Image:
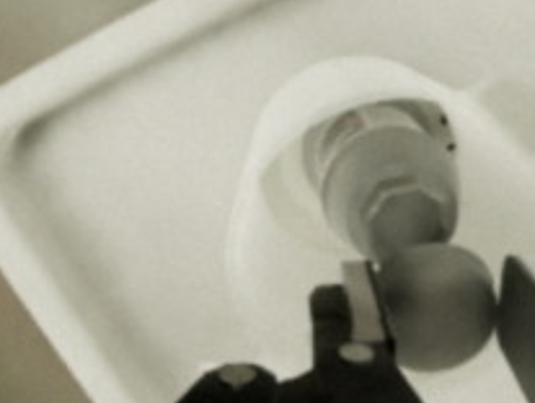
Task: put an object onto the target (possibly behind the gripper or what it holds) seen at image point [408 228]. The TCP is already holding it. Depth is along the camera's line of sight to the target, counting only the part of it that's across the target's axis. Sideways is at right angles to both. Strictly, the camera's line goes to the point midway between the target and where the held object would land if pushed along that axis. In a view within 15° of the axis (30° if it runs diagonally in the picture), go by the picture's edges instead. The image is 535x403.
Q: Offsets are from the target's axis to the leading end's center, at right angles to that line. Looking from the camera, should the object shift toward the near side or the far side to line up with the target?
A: Near side
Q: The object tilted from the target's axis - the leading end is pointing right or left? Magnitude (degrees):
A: right, 4 degrees
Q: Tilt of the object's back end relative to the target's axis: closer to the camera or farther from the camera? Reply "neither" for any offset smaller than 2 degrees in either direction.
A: farther
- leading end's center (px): [429, 301]
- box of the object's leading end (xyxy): [362, 243, 494, 353]
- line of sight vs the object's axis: 37 degrees
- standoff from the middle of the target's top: 0.0291 m
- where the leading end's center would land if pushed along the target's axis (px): [405, 248]
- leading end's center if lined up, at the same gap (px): [433, 278]
